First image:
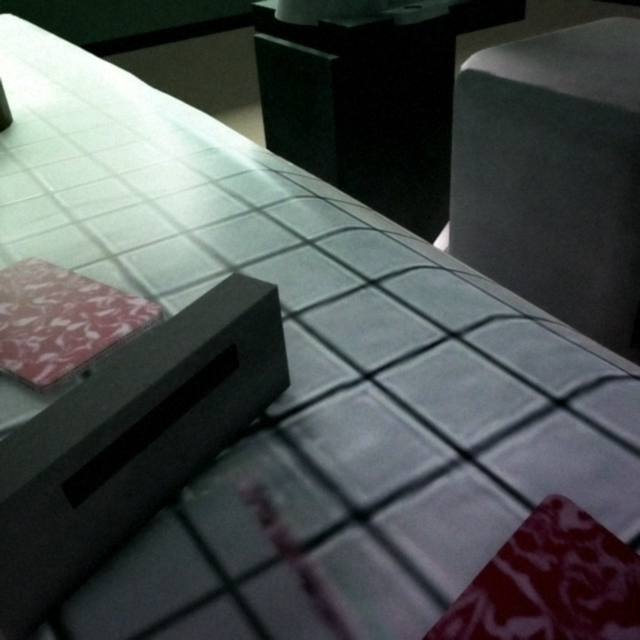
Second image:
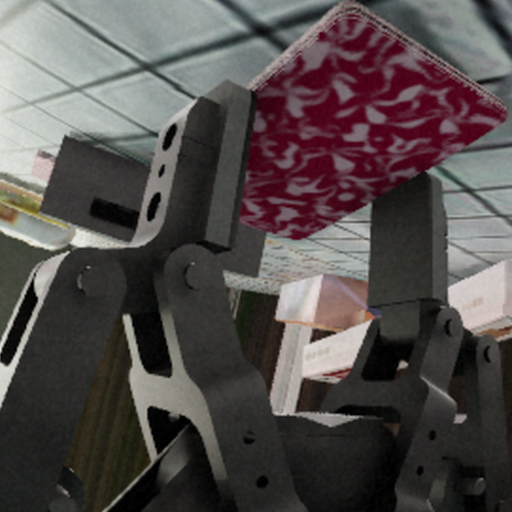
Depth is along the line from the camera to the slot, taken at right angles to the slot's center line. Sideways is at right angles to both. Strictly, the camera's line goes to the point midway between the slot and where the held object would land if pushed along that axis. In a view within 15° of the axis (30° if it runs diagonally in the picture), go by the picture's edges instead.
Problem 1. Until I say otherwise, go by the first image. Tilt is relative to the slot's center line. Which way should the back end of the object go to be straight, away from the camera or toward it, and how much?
Toward the camera, 10 degrees.
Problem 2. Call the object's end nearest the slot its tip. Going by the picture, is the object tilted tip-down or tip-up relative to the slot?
tip-up
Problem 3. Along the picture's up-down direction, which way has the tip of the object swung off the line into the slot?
Upward
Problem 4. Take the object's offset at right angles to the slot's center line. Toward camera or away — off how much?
2.5 mm toward the camera.
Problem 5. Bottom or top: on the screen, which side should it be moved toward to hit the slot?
top
